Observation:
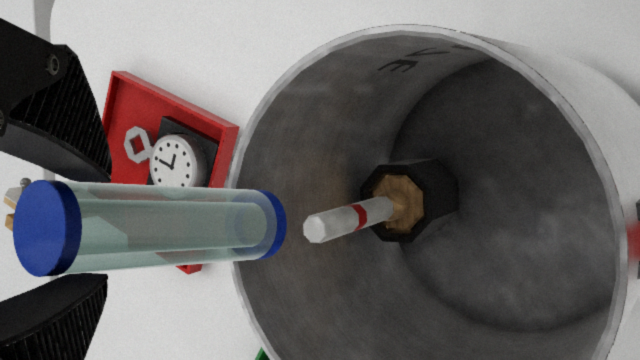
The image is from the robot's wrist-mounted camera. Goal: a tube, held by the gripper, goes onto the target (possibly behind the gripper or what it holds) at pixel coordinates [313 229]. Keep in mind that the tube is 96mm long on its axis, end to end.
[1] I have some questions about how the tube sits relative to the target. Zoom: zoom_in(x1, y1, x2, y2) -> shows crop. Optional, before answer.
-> zoom_in(150, 80, 390, 320)
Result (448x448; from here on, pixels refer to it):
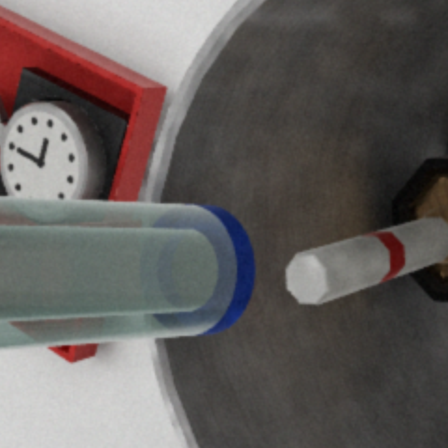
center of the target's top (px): [305, 279]
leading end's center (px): [205, 269]
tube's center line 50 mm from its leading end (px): [24, 272]
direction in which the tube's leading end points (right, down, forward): [0.60, 0.04, 0.80]
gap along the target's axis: 29.2 mm
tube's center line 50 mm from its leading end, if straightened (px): [40, 314]
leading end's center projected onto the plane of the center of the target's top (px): [280, 249]

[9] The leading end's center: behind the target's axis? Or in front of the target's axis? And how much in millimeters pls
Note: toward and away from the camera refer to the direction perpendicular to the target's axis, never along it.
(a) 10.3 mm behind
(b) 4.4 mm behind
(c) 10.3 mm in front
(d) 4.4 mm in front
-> b

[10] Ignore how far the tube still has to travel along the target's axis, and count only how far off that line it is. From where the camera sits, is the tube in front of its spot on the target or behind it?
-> behind

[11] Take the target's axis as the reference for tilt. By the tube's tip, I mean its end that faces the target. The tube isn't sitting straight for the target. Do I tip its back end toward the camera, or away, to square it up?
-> Toward
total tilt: 10 degrees
